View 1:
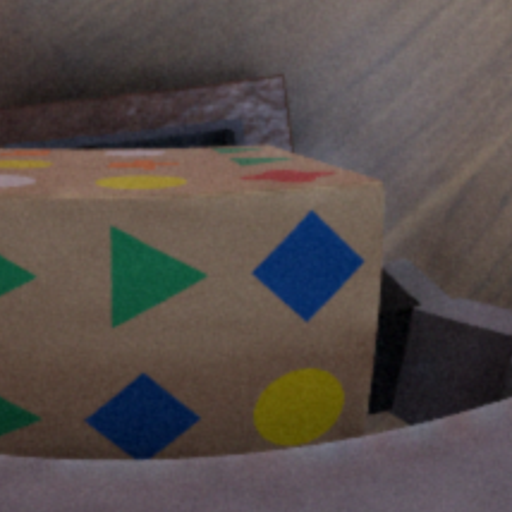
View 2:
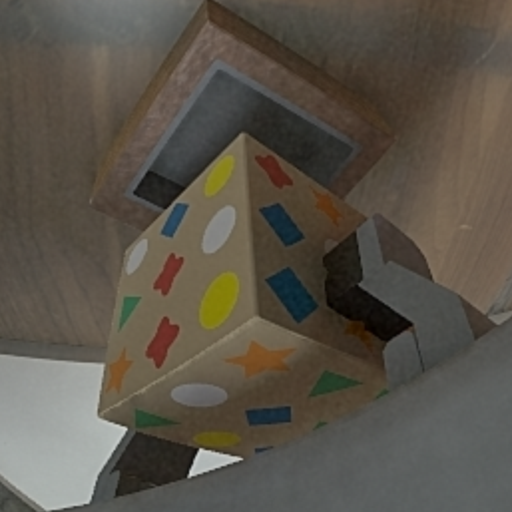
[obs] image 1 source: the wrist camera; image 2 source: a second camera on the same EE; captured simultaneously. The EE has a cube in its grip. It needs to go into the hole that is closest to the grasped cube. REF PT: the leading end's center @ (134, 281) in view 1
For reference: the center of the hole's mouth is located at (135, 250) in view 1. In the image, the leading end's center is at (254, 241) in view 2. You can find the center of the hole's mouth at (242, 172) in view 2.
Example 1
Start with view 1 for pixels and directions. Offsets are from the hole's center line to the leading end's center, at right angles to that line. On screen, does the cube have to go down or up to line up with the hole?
Down
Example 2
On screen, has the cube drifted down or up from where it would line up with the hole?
Up
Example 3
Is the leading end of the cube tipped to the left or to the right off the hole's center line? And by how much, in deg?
left, 2 deg
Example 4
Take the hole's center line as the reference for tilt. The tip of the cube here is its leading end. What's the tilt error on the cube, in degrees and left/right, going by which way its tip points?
2° left
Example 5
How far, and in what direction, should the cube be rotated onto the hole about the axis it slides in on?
6 degrees counterclockwise
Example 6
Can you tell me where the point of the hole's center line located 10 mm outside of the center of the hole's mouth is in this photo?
(134, 259)
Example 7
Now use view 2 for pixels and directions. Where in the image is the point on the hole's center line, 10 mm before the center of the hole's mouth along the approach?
(245, 191)
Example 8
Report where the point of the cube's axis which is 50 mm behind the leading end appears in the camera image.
(267, 399)
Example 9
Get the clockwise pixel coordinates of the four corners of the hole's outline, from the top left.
(218, 67), (355, 148), (261, 250), (131, 194)
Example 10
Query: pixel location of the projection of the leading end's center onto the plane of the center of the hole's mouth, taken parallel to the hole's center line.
(243, 175)
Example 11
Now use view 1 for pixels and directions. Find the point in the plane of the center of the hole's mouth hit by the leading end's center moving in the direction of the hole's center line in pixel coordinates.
(137, 246)
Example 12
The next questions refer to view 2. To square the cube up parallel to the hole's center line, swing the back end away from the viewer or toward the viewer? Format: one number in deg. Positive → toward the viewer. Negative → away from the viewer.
0
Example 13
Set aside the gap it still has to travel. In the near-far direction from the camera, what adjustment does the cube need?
Move it nearer the camera.
